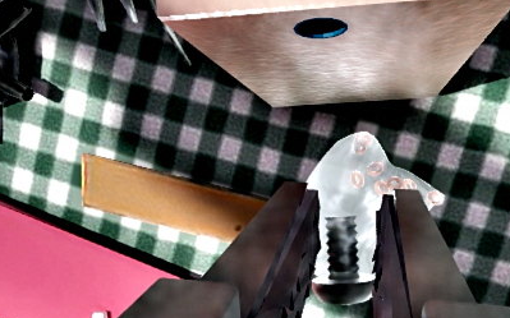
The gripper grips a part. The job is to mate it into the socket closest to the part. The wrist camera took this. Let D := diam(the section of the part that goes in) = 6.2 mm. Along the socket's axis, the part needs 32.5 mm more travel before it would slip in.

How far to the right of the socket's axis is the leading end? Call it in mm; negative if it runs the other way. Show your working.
Leading end at (340, 216), socket at (320, 28)
Gap along the axis ≈ 32.5 mm
Pushed straight in, it lands at (332, 36)
Its miss has a component of 11.6 px right
Scale that way ≈ 5.73 px/mm
Offset = 11.6 / 5.73 = 2.0 mm
Final answer: 2.0
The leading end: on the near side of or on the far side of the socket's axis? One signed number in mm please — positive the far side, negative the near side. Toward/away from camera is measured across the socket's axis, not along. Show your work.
Leading end at (340, 216), socket at (320, 28)
Gap along the axis ≈ 32.5 mm
Pushed straight in, it lands at (332, 36)
Its miss has a component of 8.0 px to the far side
Scale that way ≈ 2.18 px/mm
Offset = 8.0 / 2.18 = 3.7 mm
Final answer: 3.7
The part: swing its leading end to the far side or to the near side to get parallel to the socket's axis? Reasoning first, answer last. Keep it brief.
If it were straight, the part would be seen about 95° from end-on
It's seen about 90° from end-on
Its tail end leans 95 - 90 = 5° to the near side, so its leading end points to the far side
Final answer: Near side
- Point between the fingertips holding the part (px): (348, 227)
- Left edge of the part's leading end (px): (324, 217)
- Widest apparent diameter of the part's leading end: 32 px
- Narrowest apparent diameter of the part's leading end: 0 px
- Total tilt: 5 degrees
